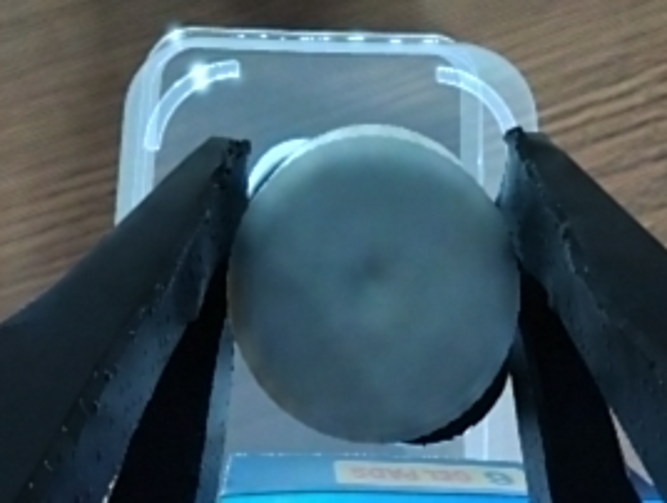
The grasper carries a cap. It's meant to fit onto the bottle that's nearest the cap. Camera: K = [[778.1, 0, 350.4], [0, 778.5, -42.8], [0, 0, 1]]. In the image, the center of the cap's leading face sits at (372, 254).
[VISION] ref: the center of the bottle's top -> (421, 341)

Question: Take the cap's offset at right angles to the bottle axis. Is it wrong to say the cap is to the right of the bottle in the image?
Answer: Yes
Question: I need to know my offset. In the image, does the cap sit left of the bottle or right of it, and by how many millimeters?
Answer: Left of it, 7.2 mm
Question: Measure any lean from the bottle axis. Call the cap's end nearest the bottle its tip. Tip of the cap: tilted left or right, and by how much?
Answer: Right by 8°
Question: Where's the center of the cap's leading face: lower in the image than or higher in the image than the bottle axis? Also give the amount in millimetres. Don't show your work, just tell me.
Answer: Higher, 11.9 mm
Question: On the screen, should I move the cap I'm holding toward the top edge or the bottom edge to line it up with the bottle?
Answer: bottom
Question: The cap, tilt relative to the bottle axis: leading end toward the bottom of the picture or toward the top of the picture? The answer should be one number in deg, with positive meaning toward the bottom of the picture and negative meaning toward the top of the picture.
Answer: -2
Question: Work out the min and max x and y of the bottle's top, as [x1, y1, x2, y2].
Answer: [323, 237, 517, 450]
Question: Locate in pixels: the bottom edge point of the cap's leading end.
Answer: (373, 391)
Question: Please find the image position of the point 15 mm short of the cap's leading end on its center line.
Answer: (372, 287)
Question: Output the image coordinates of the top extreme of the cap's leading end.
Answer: (372, 124)
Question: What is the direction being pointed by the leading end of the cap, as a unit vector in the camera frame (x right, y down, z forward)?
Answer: [0.03, 0.15, 0.99]
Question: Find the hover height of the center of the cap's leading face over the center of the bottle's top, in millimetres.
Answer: 7.0 mm
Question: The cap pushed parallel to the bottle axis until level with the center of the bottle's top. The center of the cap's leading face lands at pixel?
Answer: (365, 243)
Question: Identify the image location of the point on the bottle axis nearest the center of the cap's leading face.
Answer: (433, 359)
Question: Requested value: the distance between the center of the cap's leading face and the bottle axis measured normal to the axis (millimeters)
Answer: 13.9 mm
